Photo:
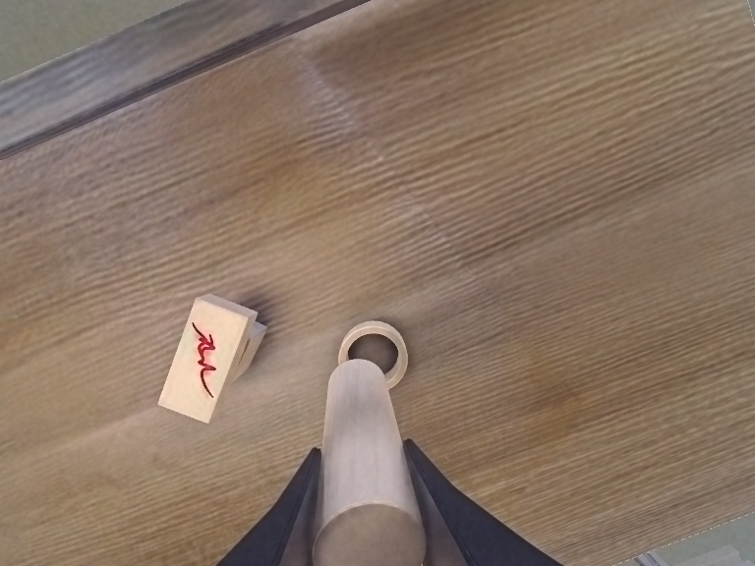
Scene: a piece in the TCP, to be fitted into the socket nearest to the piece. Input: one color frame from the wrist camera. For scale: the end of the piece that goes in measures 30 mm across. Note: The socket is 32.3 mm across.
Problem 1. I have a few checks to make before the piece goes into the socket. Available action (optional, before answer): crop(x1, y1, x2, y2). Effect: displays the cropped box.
crop(220, 250, 510, 540)
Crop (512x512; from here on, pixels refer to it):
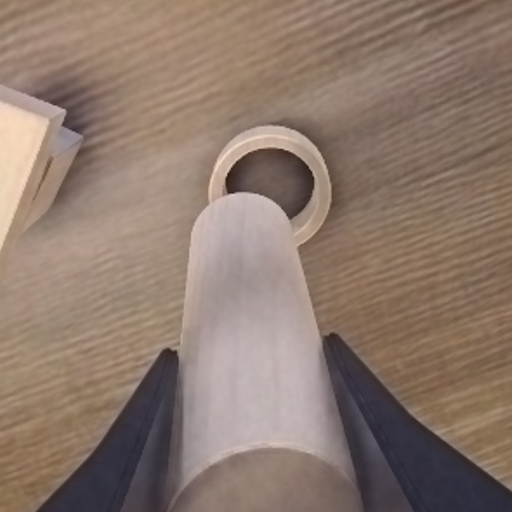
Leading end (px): (242, 240)
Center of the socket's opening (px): (269, 194)
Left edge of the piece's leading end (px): (190, 239)
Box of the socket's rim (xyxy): [221, 147, 318, 241]
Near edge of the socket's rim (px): (272, 146)
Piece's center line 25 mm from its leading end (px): (245, 287)
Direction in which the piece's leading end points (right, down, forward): [-0.09, -0.18, 0.98]
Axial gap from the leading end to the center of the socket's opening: 30.2 mm
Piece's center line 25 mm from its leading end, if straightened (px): (237, 280)
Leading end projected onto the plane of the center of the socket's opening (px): (246, 205)

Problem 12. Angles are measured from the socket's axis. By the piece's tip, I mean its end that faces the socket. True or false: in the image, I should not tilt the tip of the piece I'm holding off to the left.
True

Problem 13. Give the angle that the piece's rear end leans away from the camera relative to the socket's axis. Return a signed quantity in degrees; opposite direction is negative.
4

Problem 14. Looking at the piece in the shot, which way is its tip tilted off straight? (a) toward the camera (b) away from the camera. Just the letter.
a

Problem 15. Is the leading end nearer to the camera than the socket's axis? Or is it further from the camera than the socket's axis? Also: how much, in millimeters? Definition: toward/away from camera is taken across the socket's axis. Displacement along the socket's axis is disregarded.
4.1 mm further

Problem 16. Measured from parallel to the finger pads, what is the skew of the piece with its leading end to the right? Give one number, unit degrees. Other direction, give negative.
0
